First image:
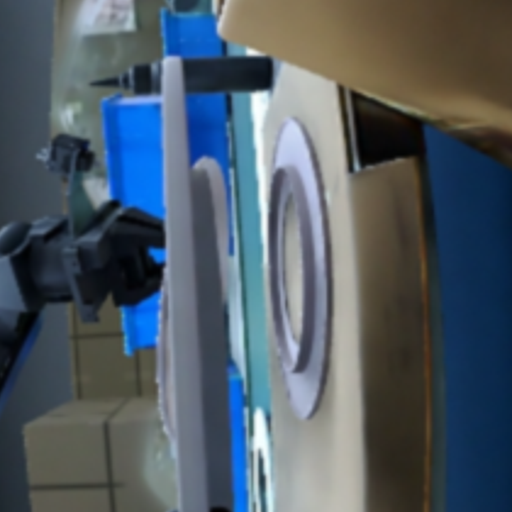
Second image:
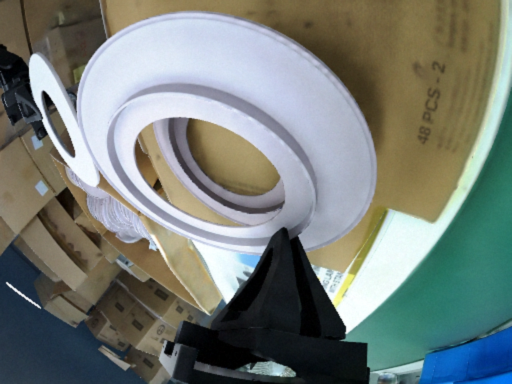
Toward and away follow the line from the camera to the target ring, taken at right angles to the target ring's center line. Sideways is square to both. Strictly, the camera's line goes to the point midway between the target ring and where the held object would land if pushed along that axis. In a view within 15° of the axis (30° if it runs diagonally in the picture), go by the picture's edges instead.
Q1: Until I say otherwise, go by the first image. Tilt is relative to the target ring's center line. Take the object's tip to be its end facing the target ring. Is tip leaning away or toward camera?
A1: toward
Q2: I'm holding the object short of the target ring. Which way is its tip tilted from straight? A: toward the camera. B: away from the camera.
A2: A
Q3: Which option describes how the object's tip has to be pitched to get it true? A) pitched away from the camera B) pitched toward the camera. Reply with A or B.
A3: A
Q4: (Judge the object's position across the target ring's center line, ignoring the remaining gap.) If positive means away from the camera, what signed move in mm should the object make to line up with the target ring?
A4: -20.2 mm
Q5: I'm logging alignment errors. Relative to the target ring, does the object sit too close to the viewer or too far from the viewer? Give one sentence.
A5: It sits too far from the viewer.
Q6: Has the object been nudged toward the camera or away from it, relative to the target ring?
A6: Away from it
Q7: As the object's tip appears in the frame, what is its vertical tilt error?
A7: Tip tilted down
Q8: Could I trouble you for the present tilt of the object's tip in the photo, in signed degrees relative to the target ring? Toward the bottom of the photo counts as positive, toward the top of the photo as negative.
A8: +9°
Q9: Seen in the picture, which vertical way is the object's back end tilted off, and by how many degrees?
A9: Up, 9°
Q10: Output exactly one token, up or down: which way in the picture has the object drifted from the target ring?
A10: down
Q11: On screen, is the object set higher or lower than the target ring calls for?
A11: lower
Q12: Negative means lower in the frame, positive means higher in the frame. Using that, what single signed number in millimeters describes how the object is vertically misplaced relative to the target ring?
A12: -19.9 mm
